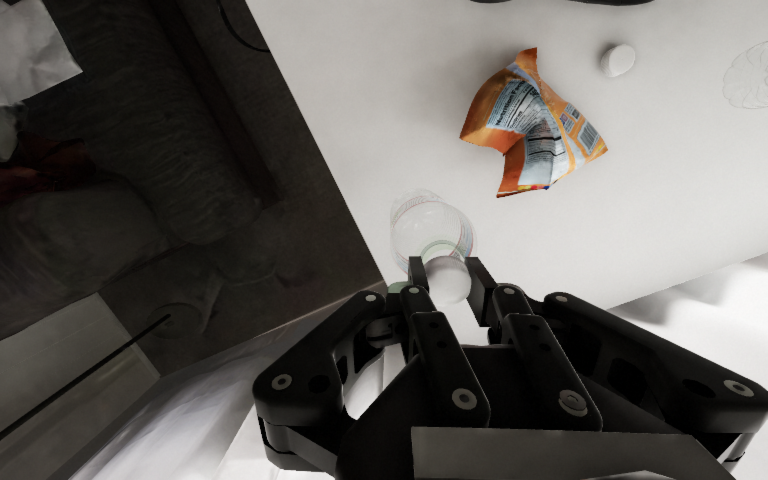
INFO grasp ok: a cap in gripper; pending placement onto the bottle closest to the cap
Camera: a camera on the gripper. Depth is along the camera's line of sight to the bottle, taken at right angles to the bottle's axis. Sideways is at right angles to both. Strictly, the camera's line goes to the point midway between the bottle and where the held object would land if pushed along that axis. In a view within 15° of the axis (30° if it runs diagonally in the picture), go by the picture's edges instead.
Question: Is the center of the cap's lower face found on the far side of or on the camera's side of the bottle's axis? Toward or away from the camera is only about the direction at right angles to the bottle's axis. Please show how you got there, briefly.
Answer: Leading end at [443, 275], bottle at [441, 263]
Gap along the axis ≈ 14.0 mm
Pushed straight on, it lands at [439, 266]
Its miss has a component of 2.6 px away from the camera
Scale that way ≈ 1.55 px/mm
Offset = 2.6 / 1.55 = 1.7 mm
So: far side

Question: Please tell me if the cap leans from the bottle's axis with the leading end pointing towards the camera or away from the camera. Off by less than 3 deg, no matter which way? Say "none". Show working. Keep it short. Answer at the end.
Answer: Leading end at [443, 275]
10 mm back along its center line: [446, 287]
If it were straight, that would be at [446, 283]
The difference has a component of 4.1 px away from the camera
At about 1.74 px/mm, that's 4.1 / 1.74 = 2.4 mm
Its back end leans asin(2.4 / 10) = 14° that way, so its leading end points towards the camera
So: towards

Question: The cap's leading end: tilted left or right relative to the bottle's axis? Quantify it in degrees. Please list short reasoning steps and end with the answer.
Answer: Leading end at [443, 275]
10 mm back along its center line: [446, 287]
If it were straight, that would be at [446, 283]
The difference has a component of 1.9 px left
At about 1.91 px/mm, that's 1.9 / 1.91 = 1.0 mm
Its back end leans asin(1.0 / 10) = 6° that way, so its leading end points right
So: 6 deg right

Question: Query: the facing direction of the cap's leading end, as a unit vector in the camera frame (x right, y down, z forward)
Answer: [0.01, -0.50, 0.86]

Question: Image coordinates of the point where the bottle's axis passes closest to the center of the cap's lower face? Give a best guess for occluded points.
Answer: [446, 271]

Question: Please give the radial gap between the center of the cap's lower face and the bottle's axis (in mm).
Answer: 2.9
